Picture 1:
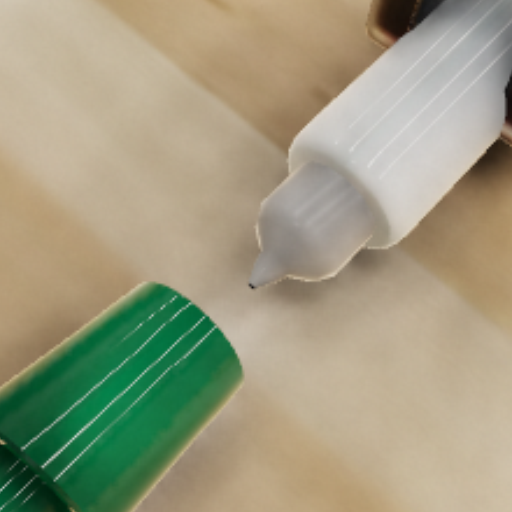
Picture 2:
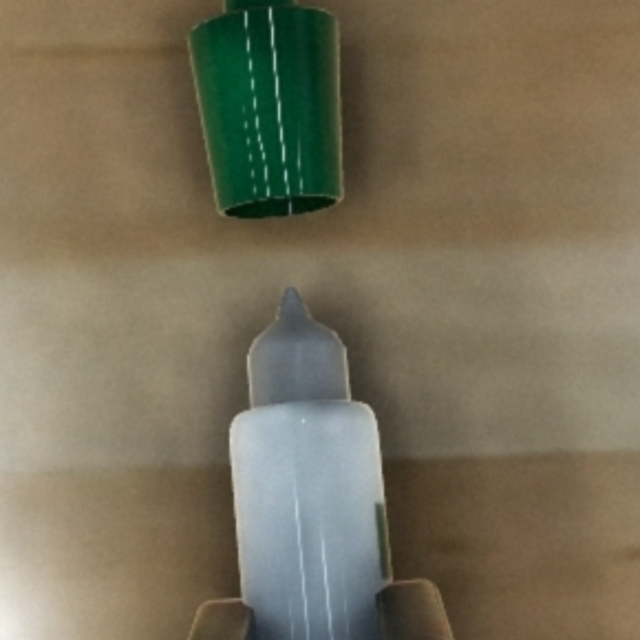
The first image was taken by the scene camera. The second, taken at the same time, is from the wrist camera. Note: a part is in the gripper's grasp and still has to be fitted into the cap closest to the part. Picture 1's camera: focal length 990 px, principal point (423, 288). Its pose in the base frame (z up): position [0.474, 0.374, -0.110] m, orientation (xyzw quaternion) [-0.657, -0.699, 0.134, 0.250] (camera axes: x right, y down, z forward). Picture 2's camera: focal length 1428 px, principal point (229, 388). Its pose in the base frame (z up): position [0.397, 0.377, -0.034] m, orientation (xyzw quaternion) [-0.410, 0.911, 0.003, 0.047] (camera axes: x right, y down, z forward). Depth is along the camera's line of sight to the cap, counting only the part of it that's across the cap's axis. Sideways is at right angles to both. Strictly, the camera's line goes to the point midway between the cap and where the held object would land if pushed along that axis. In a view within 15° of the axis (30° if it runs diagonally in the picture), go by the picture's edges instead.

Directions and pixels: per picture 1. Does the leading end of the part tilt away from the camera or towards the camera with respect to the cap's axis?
Away
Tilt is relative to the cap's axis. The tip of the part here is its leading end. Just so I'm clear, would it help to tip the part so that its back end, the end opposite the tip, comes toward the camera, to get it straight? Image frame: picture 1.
No
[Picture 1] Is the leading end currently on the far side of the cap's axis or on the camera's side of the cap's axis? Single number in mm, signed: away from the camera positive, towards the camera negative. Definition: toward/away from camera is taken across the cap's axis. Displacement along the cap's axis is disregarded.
1.7
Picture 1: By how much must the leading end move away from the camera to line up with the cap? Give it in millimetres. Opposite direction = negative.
-1.7
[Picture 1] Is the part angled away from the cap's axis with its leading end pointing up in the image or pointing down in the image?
Down
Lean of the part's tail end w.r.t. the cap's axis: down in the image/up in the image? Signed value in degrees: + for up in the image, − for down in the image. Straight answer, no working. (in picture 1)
2
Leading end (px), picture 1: (251, 286)
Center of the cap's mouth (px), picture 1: (191, 335)
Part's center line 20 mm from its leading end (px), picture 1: (364, 173)
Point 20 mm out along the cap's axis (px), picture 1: (313, 223)
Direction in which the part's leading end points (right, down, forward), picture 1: [-0.61, 0.68, -0.41]
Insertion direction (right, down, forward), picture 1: [-0.59, 0.63, -0.51]
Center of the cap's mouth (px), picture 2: (280, 207)
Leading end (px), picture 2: (290, 287)
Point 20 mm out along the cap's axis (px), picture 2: (297, 372)
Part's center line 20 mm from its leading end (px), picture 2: (304, 451)
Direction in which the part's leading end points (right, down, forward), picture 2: [-0.08, -0.98, 0.16]
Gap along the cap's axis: 9.6 mm
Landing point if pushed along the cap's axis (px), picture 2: (282, 209)
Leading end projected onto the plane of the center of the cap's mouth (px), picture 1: (191, 342)
